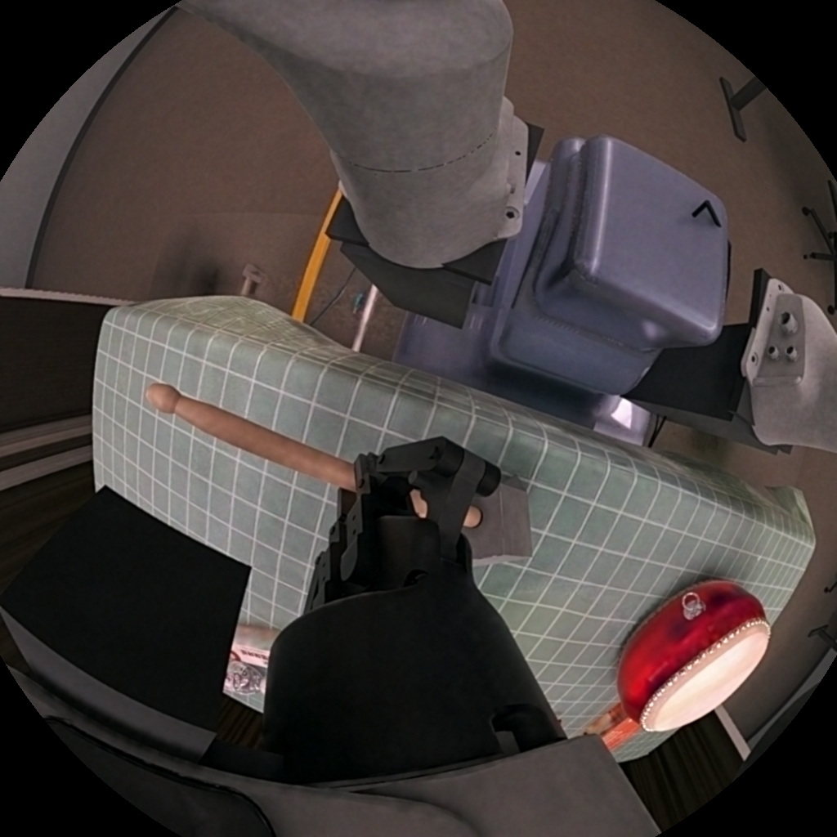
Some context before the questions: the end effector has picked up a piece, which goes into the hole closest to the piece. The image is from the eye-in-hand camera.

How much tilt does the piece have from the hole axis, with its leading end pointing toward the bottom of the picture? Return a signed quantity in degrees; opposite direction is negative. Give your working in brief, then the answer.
Leading end at (474, 517)
50 mm back along its center line: (427, 503)
If it were straight, that would be at (425, 506)
The difference has a component of 3.7 px toward the top of the picture
At about 1.43 px/mm, that's 3.7 / 1.43 = 2.6 mm
Its rear end leans asin(2.6 / 50) = 3° that way, so its leading end points toward the bottom of the picture
Answer: 3
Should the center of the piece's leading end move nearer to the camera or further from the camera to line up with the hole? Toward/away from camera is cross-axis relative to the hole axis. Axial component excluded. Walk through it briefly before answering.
Leading end at (474, 517), hole at (475, 517)
Gap along the axis ≈ 2.1 mm
Pushed straight in, it lands at (476, 518)
Its miss has a component of 1.6 px nearer to the camera
Scale that way ≈ 0.89 px/mm
Offset = 1.6 / 0.89 = 1.8 mm
Answer: further
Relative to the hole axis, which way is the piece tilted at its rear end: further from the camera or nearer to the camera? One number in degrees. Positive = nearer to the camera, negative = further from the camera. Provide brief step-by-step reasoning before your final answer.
If it were straight, the piece would be seen about 45° from end-on
It's seen about 43° from end-on
Its rear end leans 45 - 43 = 2° nearer to the camera, so its leading end points further from the camera
Answer: 2
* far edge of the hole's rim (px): (468, 516)
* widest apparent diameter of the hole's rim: 21 px
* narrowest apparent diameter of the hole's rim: 15 px
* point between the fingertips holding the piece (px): (364, 482)
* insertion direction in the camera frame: [0.79, 0.34, 0.51]
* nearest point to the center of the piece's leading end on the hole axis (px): (473, 517)
